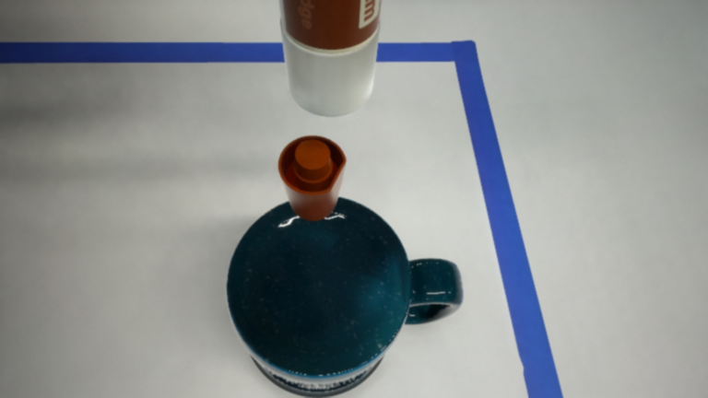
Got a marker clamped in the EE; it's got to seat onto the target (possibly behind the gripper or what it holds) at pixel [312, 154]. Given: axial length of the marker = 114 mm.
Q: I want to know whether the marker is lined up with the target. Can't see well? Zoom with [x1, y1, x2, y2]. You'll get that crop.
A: [230, 20, 460, 250]
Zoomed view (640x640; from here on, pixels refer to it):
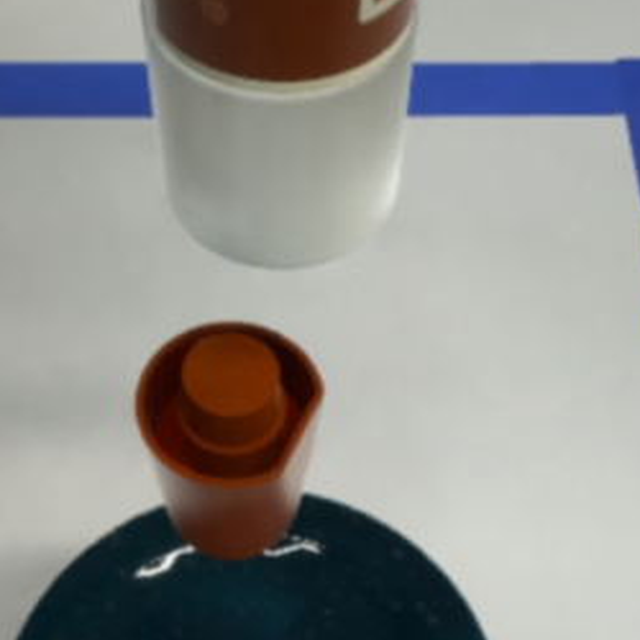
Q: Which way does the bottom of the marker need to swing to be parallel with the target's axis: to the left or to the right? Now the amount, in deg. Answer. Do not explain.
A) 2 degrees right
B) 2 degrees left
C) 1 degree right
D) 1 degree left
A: B
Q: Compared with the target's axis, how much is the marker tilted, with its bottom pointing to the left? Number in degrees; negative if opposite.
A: -2
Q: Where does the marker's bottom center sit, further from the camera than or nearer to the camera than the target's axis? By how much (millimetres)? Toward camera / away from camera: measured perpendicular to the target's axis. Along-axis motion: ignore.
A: Further, 1 mm
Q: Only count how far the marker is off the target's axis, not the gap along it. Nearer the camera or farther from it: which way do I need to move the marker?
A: Nearer the camera.
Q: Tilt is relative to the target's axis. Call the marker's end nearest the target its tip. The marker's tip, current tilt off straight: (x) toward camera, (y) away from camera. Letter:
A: x
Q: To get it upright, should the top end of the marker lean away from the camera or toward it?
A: toward
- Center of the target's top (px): (230, 373)
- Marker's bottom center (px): (280, 178)
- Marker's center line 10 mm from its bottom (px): (280, 75)
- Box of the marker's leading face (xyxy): [161, 92, 397, 271]
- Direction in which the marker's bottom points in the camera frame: [-0.05, 0.48, 0.88]
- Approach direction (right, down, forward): [-0.08, 0.43, 0.90]
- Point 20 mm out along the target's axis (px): (229, 240)
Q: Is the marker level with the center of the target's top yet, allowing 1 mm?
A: No
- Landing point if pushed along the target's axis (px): (271, 362)
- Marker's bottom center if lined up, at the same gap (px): (229, 190)
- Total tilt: 3 degrees
